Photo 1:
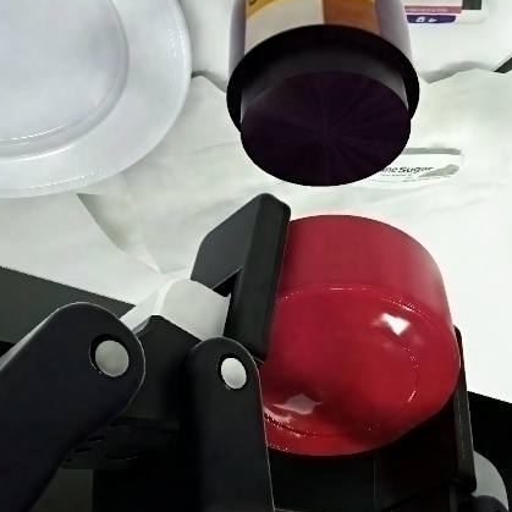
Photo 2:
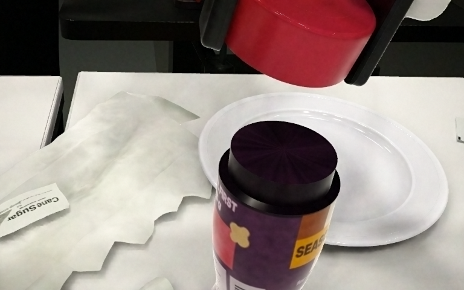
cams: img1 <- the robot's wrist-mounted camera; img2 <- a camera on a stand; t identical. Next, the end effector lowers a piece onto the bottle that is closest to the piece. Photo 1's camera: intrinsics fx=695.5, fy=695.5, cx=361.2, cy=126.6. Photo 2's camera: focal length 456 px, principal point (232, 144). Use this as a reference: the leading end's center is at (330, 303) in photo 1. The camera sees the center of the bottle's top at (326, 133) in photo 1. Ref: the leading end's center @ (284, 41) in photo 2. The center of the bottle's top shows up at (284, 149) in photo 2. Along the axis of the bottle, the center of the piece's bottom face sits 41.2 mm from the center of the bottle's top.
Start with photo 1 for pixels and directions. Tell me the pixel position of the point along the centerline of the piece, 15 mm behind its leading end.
(333, 359)
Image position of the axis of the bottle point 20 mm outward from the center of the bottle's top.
(331, 198)
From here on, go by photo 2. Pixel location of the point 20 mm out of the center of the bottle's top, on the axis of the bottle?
(293, 105)
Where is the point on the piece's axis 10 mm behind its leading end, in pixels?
(295, 17)
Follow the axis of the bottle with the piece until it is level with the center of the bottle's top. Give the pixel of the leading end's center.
(267, 138)
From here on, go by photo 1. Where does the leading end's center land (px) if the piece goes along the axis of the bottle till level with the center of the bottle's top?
(321, 158)
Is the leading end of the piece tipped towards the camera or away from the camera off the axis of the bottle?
away
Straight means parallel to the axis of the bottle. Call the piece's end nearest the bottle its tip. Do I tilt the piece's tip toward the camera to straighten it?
Yes.
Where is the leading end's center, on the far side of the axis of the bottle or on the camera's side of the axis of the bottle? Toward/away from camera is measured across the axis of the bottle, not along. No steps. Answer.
far side
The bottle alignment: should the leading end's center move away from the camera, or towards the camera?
towards
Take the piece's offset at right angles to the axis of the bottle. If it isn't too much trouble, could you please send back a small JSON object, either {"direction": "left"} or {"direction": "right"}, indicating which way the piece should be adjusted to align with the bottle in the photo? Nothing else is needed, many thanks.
{"direction": "right"}
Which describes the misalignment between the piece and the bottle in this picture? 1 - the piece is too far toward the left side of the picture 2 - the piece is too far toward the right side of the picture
1
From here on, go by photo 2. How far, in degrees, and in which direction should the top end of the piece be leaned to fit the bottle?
14° to the left
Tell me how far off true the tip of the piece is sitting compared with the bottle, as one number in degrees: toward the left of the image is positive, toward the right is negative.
14°
